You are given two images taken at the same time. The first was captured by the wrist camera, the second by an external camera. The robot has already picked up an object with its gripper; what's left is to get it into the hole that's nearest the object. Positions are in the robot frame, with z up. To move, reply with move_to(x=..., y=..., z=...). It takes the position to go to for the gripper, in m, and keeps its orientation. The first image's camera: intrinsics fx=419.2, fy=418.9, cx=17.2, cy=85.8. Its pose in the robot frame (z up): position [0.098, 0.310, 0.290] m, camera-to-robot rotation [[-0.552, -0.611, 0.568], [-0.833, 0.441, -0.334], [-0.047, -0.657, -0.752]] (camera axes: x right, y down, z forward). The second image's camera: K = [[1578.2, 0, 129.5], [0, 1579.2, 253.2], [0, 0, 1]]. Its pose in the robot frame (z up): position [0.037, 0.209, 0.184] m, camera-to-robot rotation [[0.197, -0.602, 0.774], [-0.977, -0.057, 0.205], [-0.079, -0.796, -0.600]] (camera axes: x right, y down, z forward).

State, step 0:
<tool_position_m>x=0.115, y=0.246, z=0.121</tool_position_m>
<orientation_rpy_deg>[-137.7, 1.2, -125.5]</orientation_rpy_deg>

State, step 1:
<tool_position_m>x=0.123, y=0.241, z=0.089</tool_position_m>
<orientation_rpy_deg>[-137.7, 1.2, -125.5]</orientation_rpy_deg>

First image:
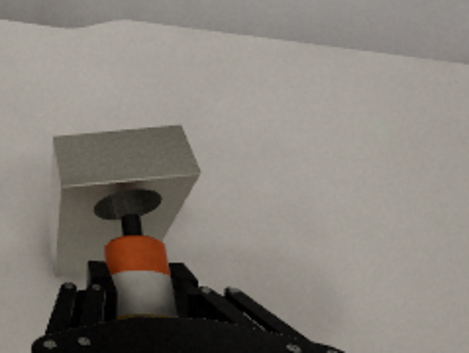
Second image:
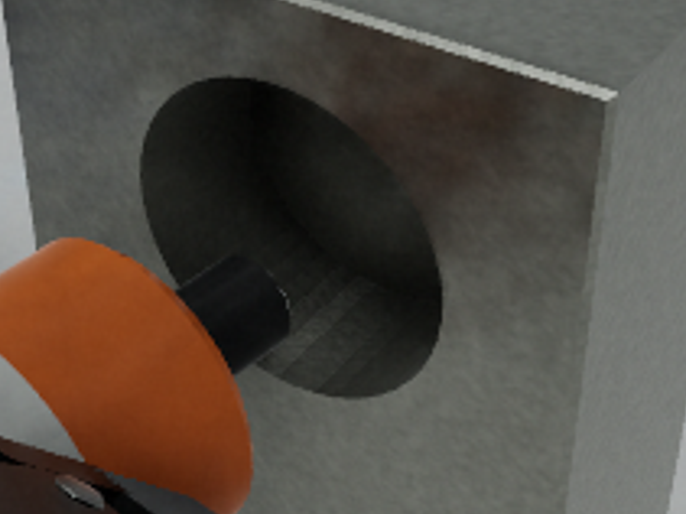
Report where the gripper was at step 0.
x=0.115, y=0.246, z=0.121
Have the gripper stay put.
move_to(x=0.123, y=0.241, z=0.089)
